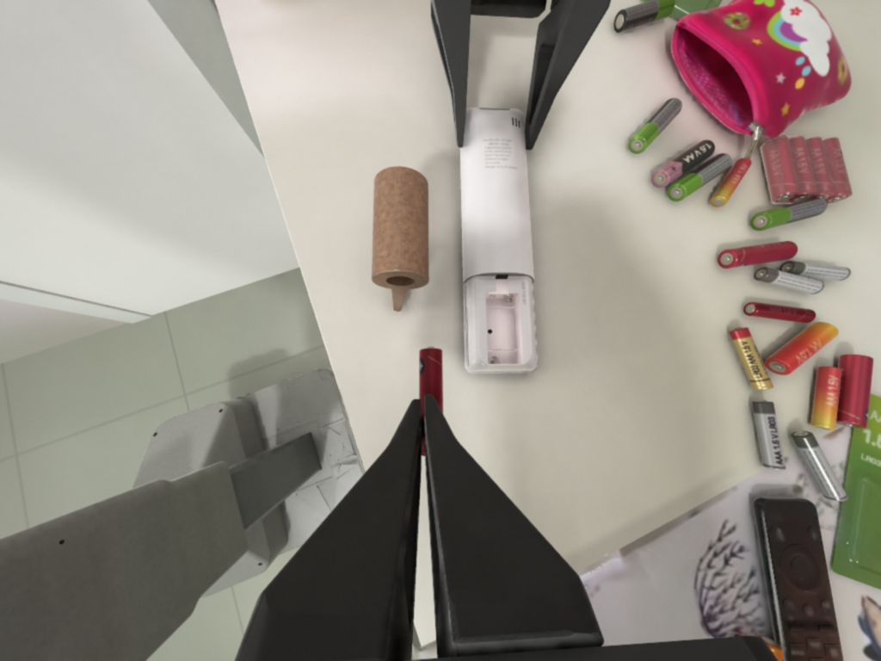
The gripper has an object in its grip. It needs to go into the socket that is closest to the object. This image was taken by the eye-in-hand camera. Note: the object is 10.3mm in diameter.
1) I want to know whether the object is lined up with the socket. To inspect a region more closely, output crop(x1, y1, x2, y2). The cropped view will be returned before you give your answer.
crop(300, 170, 530, 400)
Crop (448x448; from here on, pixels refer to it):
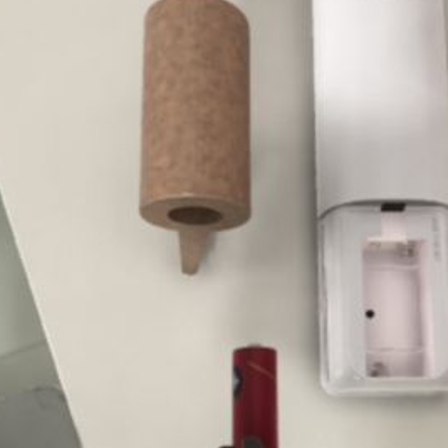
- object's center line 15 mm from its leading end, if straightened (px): (255, 412)

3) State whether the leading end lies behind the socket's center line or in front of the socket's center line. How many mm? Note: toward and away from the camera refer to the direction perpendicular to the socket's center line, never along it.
8.4 mm in front

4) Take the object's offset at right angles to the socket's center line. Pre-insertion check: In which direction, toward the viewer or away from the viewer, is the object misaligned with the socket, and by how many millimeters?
Toward the viewer, 8.4 mm
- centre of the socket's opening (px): (195, 216)
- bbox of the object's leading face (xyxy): [232, 341, 276, 347]
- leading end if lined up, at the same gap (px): (194, 348)

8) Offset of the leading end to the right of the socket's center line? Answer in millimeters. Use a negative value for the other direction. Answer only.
13.8

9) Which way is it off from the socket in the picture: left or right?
Right
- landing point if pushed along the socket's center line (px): (253, 205)

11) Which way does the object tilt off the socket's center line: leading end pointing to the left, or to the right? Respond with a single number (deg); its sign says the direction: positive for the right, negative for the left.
0
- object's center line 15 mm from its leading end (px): (255, 412)
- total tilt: 1°
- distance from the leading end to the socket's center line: 16.1 mm
